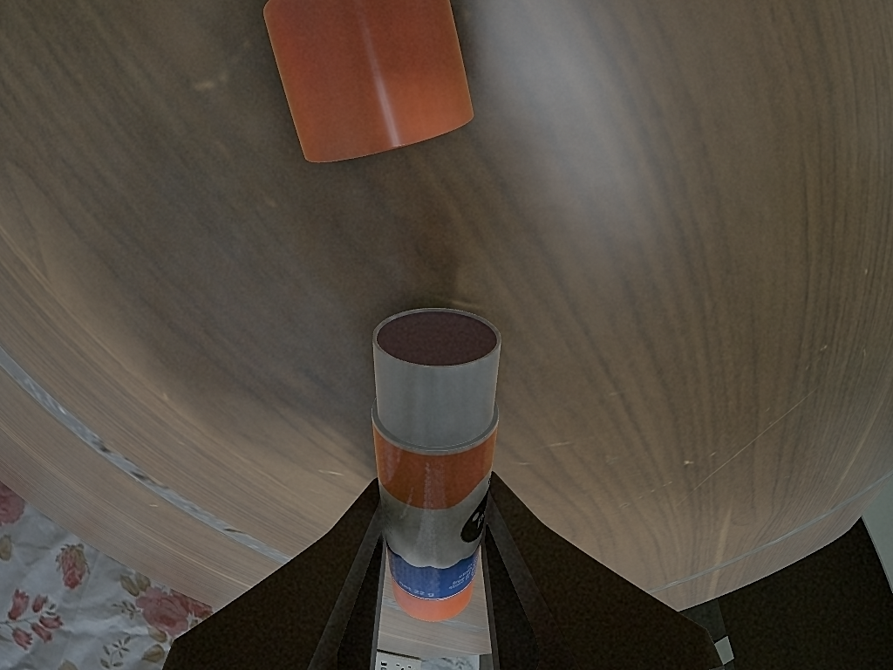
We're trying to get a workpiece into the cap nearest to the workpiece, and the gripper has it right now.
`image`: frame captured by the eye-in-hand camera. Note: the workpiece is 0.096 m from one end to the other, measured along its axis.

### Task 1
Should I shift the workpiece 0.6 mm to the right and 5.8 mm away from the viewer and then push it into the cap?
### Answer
No. Tilt the workpiece's rear end 14 degrees to the right and 10 degrees away from the viewer, pivoting on its leading end. Then make that move, and slide it straight in.
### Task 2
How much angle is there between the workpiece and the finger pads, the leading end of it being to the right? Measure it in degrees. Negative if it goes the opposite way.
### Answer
0
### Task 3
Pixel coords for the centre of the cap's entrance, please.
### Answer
(388, 131)
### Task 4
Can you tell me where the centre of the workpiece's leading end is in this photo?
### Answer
(436, 333)
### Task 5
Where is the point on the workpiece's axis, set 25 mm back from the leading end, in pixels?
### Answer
(434, 434)
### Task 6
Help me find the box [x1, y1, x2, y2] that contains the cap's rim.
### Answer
[311, 111, 467, 160]
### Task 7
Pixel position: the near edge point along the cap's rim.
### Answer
(392, 147)
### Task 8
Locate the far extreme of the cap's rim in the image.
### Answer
(385, 120)
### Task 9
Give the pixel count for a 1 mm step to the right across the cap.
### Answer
6.4
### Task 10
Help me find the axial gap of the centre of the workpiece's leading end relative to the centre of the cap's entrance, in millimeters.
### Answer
37.1
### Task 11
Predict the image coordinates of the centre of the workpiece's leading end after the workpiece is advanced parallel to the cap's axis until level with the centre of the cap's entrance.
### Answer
(386, 139)
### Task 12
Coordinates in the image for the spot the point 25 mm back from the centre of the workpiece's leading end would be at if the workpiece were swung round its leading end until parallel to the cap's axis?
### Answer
(459, 416)
